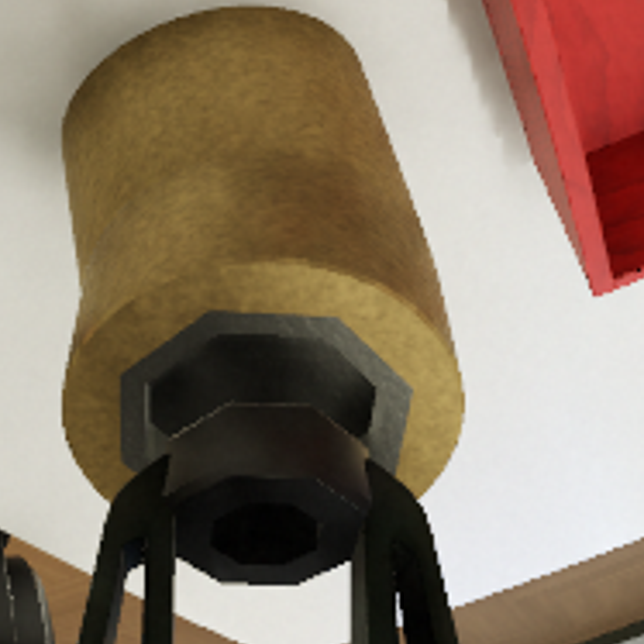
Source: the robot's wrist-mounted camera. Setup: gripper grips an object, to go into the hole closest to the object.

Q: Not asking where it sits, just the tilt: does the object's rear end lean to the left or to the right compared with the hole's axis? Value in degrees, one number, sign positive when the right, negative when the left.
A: 0

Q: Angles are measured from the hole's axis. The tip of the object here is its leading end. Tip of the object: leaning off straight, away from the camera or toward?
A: Toward

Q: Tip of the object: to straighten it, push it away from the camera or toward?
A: Away

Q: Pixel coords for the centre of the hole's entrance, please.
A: [263, 427]

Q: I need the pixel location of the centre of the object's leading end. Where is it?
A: [264, 463]

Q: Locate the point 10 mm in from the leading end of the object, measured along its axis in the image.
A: [265, 528]

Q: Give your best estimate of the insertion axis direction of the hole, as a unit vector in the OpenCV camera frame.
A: [-0.03, -0.59, 0.81]

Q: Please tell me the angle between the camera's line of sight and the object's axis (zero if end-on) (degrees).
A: 52

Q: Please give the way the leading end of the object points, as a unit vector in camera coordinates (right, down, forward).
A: [-0.03, -0.68, 0.73]

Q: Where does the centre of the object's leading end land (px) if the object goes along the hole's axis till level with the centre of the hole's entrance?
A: [263, 438]

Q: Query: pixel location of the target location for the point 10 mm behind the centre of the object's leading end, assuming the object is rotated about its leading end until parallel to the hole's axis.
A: [265, 522]
